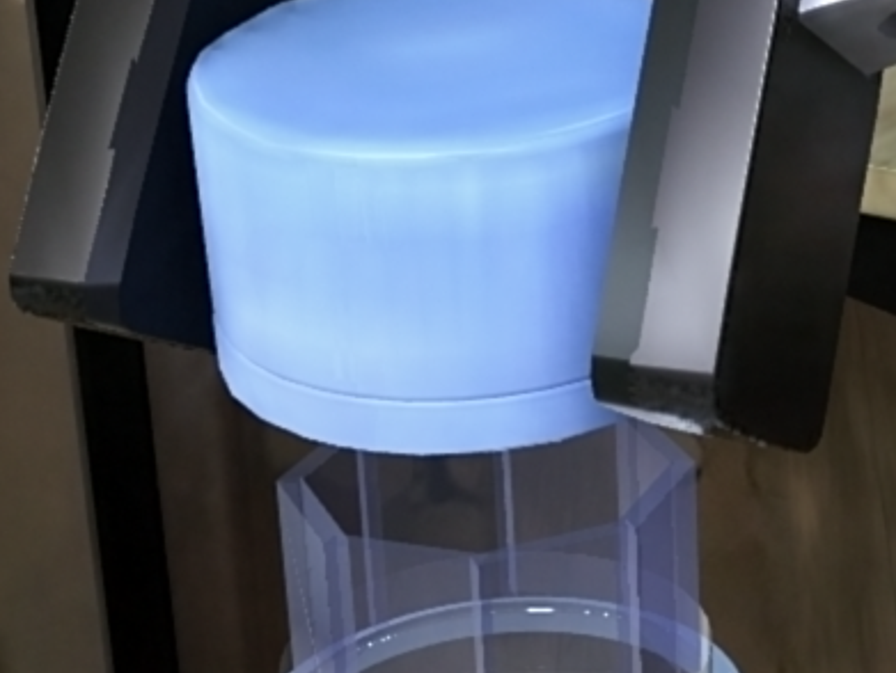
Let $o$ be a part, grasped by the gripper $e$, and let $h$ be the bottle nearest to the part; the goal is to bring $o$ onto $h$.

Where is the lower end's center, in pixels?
[480, 333]

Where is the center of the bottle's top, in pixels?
[489, 471]

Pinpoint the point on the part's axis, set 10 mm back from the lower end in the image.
[466, 183]

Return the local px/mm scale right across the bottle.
16.9

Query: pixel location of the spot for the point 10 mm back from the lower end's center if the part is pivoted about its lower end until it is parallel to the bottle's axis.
[471, 178]

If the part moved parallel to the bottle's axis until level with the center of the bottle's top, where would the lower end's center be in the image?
[487, 456]

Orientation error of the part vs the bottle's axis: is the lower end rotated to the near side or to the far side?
Far side

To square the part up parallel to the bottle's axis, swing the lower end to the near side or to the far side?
Near side

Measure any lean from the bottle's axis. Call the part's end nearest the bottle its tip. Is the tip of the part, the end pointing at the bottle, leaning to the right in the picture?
Yes

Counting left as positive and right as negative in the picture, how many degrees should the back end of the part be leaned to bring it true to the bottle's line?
-2°

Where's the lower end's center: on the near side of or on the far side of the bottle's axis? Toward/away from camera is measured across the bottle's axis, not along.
Far side

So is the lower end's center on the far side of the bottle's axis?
Yes
